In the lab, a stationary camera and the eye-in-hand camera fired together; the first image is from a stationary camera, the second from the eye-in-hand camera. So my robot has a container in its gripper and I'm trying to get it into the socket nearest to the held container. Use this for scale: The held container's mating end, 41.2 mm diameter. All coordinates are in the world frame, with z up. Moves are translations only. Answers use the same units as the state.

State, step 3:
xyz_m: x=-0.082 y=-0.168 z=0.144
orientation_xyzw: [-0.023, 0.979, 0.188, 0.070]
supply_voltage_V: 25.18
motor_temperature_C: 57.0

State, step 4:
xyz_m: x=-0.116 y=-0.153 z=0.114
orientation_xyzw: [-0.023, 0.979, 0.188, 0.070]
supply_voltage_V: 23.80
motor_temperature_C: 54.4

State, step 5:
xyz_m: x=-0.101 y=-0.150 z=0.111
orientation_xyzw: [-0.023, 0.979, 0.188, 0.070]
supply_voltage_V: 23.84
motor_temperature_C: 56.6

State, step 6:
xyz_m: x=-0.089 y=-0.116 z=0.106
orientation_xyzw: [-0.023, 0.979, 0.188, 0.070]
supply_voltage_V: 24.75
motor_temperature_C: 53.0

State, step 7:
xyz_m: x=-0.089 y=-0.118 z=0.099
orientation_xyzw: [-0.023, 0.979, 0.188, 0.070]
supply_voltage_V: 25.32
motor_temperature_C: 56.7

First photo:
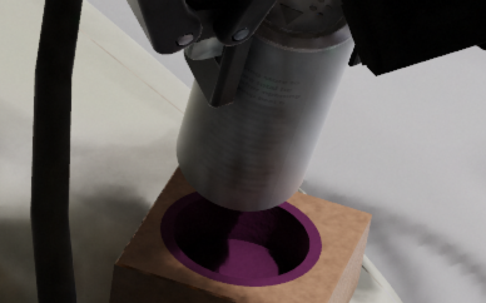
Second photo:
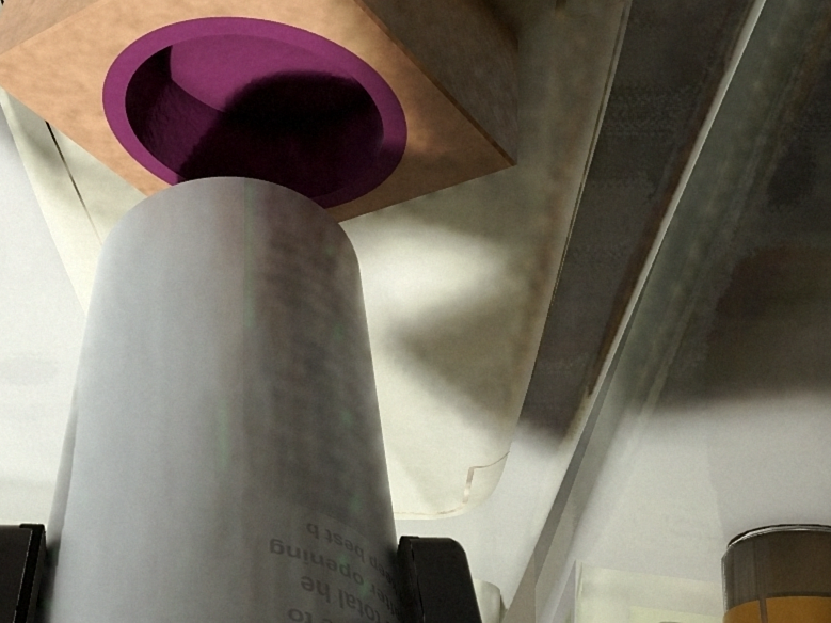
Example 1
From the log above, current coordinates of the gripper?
x=-0.089 y=-0.118 z=0.099
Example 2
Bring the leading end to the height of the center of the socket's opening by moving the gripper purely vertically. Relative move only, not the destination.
x=0.000 y=0.000 z=-0.027
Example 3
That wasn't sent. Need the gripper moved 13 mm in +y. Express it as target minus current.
x=0.000 y=0.013 z=0.000
